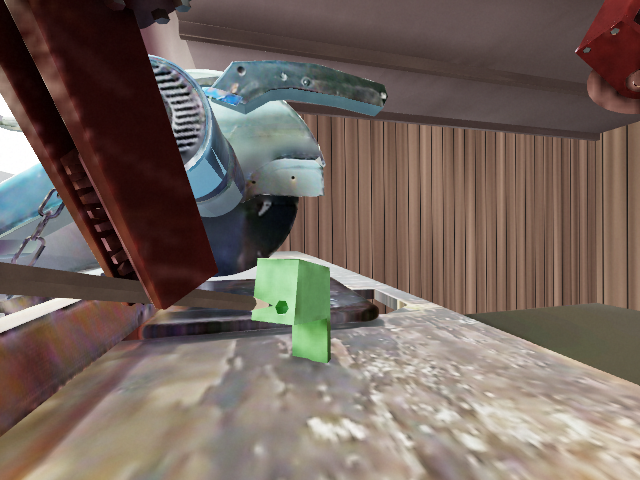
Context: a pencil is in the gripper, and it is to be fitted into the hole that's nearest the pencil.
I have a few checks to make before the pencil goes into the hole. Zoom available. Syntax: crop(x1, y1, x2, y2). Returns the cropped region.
crop(240, 260, 340, 360)
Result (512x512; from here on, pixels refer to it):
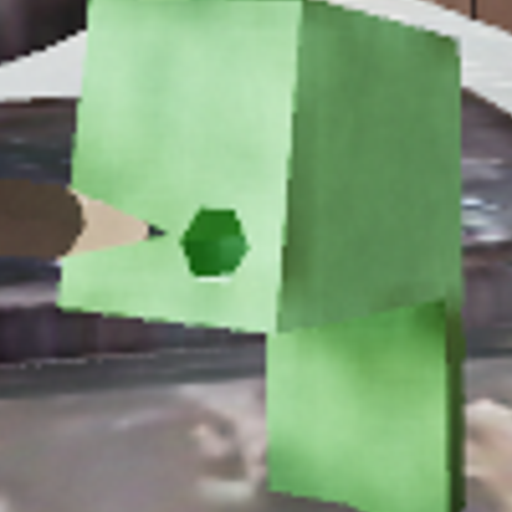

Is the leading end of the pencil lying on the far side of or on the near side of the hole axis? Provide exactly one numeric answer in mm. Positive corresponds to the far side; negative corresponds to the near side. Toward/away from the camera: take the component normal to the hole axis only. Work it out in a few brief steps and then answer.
Leading end at [164, 233], hole at [214, 244]
Gap along the axis ≈ 6.0 mm
Pushed straight in, it lands at [194, 231]
Its miss has a component of 19.1 px to the far side
Scale that way ≈ 8.53 px/mm
Offset = 19.1 / 8.53 = 2.2 mm
Final answer: 2.2

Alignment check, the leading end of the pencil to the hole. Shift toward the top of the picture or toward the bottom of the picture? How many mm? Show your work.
Leading end at [164, 233], hole at [214, 244]
Gap along the axis ≈ 6.0 mm
Pushed straight in, it lands at [194, 231]
Its miss has a component of 14.3 px toward the top of the picture
Scale that way ≈ 9.97 px/mm
Offset = 14.3 / 9.97 = 1.4 mm
Final answer: down, 1.4 mm

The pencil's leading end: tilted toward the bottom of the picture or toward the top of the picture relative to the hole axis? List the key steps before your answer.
Leading end at [164, 233]
20 mm back along its center line: [29, 219]
If it were straight, that would be at [41, 240]
The difference has a component of 22.1 px toward the top of the picture
At about 11.83 px/mm, that's 22.1 / 11.83 = 1.9 mm
Its rear end leans asin(1.9 / 20) = 5° that way, so its leading end points toward the bottom of the picture
Final answer: down

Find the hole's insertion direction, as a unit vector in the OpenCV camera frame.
[0.37, 0.19, 0.91]

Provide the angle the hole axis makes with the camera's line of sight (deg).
29°

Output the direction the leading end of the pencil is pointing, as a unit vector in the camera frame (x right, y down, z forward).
[0.43, 0.27, 0.86]

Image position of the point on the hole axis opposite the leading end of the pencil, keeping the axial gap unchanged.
[184, 246]
